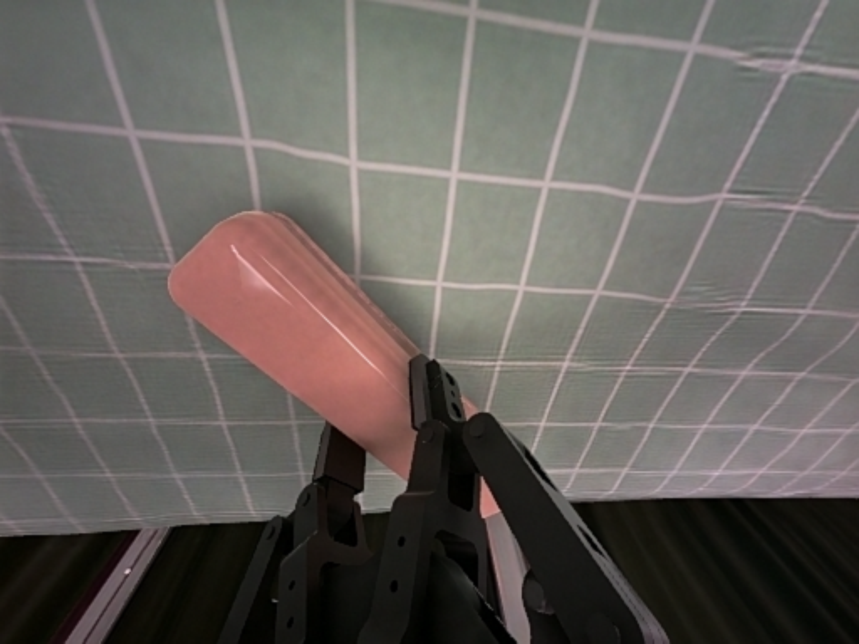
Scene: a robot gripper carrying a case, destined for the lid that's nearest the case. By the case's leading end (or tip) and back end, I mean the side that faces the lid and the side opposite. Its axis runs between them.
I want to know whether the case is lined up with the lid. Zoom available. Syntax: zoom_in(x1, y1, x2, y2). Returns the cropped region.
zoom_in(70, 90, 600, 620)
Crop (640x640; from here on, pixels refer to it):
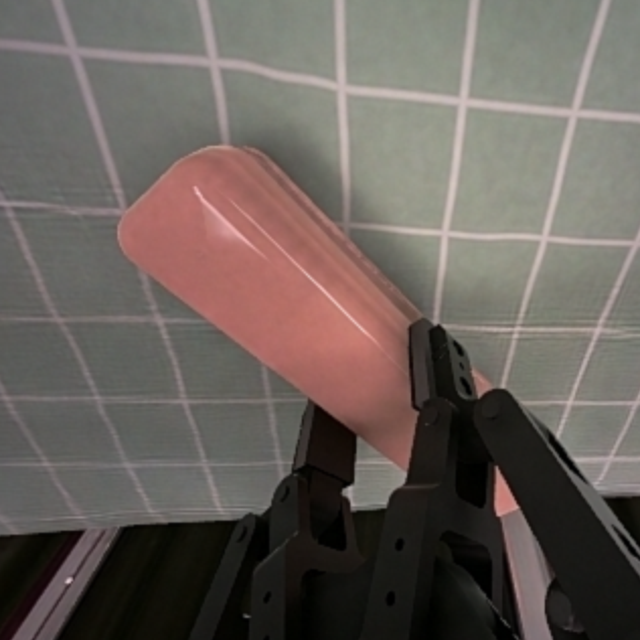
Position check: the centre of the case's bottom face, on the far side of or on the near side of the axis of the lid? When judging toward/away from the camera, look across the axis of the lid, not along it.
Near side
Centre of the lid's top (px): (382, 351)
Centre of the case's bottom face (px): (383, 362)
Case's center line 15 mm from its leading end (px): (378, 390)
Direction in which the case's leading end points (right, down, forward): [0.00, -0.50, 0.86]
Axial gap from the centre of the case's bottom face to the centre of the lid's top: 13.1 mm
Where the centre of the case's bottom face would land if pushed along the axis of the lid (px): (384, 341)
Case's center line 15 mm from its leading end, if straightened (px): (381, 390)
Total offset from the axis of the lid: 5.5 mm
